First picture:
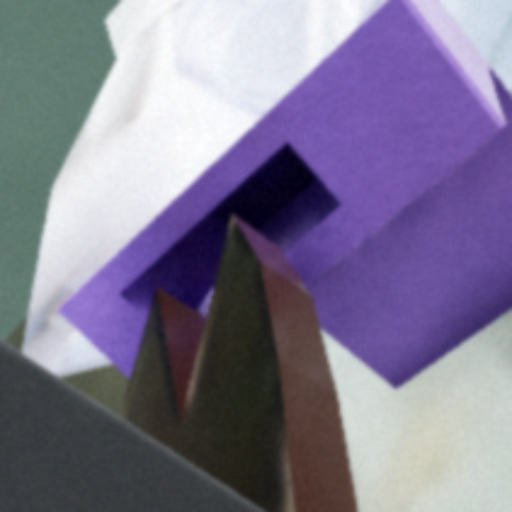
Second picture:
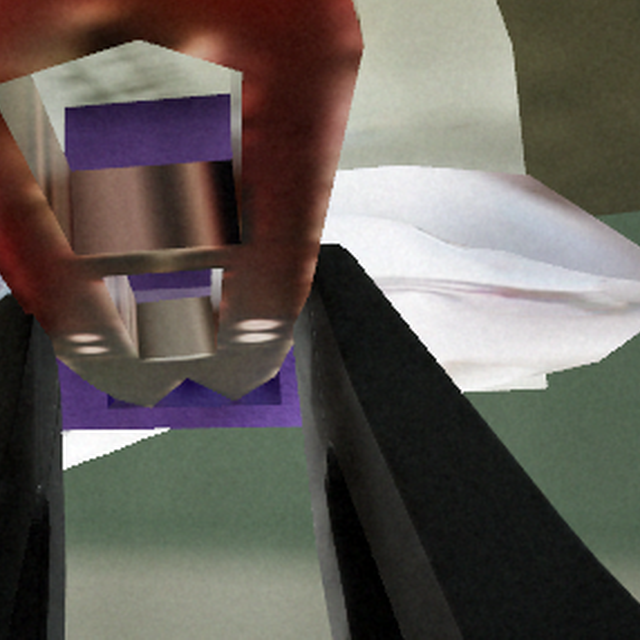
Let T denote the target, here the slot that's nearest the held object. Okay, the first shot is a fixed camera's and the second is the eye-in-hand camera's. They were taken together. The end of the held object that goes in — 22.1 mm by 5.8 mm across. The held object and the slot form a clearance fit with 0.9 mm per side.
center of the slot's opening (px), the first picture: (226, 250)
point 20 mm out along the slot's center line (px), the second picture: (176, 416)

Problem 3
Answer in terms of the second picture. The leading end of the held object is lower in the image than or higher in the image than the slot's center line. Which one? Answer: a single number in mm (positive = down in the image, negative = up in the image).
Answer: -0.2
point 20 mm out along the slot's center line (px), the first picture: (163, 337)

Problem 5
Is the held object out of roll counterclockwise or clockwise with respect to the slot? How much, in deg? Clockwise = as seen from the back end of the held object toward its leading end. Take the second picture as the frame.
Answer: counterclockwise, 3 degrees

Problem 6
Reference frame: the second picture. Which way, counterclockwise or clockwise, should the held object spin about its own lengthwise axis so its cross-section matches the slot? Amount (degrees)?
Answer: clockwise, 3 degrees
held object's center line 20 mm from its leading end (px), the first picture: (212, 429)
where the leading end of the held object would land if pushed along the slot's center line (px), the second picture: (191, 378)
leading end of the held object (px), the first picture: (218, 265)

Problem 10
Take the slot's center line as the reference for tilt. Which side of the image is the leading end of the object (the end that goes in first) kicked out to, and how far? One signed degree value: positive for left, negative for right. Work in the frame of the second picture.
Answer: 3°
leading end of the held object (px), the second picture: (189, 383)
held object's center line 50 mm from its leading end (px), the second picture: (168, 279)
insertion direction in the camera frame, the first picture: [0.09, -0.46, 0.88]
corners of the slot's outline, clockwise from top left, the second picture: (104, 355), (278, 349), (281, 404), (108, 408)

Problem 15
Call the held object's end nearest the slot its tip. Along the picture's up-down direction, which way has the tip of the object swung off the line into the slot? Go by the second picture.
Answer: Downward

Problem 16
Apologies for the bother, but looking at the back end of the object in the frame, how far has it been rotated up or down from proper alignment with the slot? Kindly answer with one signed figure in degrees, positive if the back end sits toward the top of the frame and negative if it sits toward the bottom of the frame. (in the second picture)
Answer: +22°
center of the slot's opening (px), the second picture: (191, 379)
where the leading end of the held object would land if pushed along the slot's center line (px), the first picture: (227, 252)

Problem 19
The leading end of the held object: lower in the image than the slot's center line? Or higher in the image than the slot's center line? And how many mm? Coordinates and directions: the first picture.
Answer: lower, 0.2 mm

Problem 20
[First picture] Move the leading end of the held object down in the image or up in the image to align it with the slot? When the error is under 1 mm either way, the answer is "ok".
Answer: ok
